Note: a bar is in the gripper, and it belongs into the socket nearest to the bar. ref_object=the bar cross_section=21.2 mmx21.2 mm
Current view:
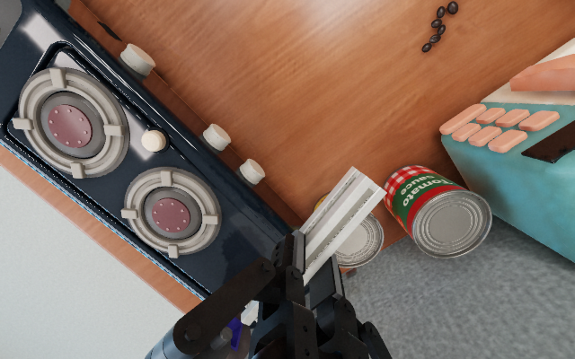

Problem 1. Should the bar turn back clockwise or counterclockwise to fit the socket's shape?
clockwise
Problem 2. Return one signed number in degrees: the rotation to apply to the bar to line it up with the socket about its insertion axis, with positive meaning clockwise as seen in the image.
11
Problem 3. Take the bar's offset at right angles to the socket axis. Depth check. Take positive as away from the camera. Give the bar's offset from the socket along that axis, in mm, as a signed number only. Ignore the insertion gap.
-8.4
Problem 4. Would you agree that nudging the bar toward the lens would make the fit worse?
Yes
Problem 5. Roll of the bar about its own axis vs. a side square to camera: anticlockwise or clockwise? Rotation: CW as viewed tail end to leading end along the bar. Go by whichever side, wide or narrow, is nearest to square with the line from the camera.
anticlockwise
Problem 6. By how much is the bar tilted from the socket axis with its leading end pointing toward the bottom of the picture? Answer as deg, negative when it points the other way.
11
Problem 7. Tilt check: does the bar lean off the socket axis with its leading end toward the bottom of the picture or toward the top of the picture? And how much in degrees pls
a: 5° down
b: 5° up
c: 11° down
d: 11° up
c
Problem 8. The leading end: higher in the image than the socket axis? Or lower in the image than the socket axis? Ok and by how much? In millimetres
lower, 2.9 mm
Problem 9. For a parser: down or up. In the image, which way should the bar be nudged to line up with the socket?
up
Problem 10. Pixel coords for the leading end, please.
(252, 314)
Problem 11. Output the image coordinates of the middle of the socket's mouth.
(228, 327)
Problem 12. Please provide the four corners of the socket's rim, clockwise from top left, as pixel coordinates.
(222, 308), (241, 323), (235, 348), (214, 332)
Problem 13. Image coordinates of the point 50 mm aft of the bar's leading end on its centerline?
(293, 267)
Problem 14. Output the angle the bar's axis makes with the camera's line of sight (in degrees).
54°
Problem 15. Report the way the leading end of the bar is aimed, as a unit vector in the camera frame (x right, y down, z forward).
[-0.61, 0.77, 0.17]
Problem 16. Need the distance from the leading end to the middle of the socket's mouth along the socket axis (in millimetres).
32.1 mm
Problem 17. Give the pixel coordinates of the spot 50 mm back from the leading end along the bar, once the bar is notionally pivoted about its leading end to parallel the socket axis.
(301, 278)
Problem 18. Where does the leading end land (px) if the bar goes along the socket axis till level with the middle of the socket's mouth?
(224, 336)
